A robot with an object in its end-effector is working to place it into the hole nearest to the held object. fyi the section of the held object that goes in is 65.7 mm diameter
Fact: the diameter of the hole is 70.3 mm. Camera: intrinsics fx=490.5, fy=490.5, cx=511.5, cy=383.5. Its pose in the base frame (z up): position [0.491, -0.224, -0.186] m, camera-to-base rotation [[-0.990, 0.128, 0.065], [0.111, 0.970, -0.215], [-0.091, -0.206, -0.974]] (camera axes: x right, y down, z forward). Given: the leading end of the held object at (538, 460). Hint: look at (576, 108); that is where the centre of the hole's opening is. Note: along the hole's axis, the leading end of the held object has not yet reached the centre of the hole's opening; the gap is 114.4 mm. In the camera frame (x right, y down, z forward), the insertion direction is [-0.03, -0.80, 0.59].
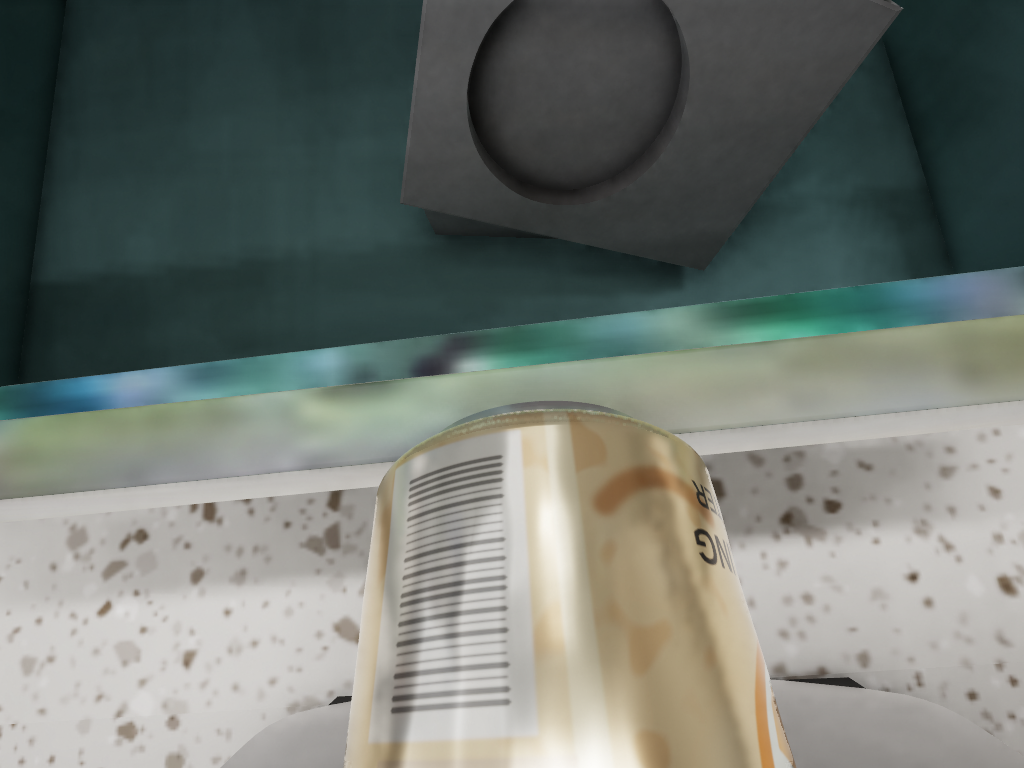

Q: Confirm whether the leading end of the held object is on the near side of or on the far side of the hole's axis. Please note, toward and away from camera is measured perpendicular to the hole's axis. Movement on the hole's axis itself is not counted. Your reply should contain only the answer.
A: Far side
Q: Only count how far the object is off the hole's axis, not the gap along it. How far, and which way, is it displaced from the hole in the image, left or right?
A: 23 mm left
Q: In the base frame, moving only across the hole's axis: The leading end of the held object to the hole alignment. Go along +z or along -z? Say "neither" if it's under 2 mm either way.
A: +z
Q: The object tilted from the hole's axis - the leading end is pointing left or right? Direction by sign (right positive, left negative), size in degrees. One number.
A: 0
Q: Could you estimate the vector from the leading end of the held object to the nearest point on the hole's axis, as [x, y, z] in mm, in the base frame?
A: [-21.6, -7.1, 17.3]
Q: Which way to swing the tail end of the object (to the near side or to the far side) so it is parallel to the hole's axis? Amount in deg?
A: 1° to the near side
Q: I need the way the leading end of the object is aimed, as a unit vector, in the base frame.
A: [-0.03, -0.92, -0.39]
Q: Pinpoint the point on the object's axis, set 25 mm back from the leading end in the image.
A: (547, 580)
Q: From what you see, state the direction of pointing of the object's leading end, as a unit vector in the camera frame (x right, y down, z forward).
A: [-0.04, -0.82, 0.57]
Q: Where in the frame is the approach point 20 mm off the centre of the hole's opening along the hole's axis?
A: (584, 140)
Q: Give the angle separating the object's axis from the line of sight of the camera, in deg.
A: 64
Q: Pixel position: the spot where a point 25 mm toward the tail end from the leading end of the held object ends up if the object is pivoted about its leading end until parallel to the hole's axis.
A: (547, 580)
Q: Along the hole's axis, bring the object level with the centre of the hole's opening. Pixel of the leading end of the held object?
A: (516, 172)
